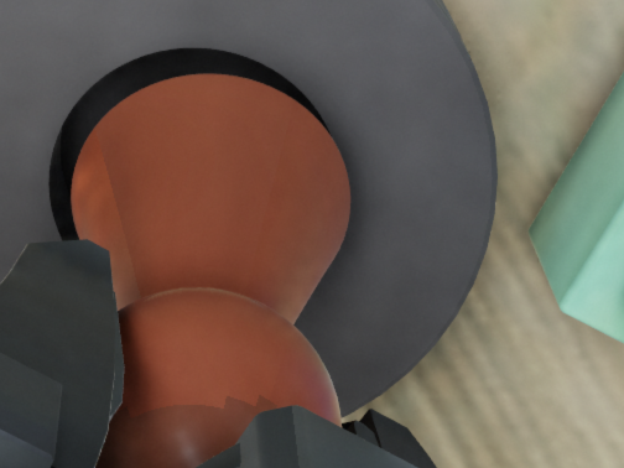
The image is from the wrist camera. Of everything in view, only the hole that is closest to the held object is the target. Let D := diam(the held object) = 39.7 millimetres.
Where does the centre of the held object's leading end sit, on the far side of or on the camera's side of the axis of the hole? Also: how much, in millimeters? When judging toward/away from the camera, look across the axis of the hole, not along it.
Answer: Camera's side, 0.5 mm
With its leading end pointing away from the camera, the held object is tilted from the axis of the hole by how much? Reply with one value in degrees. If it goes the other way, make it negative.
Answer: -6.5
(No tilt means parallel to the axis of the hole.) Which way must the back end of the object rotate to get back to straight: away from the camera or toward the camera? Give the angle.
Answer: Toward the camera, 6.5°
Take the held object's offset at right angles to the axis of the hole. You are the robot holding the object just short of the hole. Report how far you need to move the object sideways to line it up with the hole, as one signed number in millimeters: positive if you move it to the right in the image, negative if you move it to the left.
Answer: -2.4 mm
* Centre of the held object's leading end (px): [210, 197]
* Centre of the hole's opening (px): [194, 188]
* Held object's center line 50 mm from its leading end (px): [198, 397]
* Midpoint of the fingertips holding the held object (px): [185, 397]
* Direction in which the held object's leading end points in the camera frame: [0.08, -0.42, 0.90]
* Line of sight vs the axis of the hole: 21.0 degrees
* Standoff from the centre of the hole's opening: 4.2 mm
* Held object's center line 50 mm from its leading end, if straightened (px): [201, 355]
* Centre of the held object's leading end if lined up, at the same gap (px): [193, 198]
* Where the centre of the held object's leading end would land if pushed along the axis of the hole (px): [210, 186]
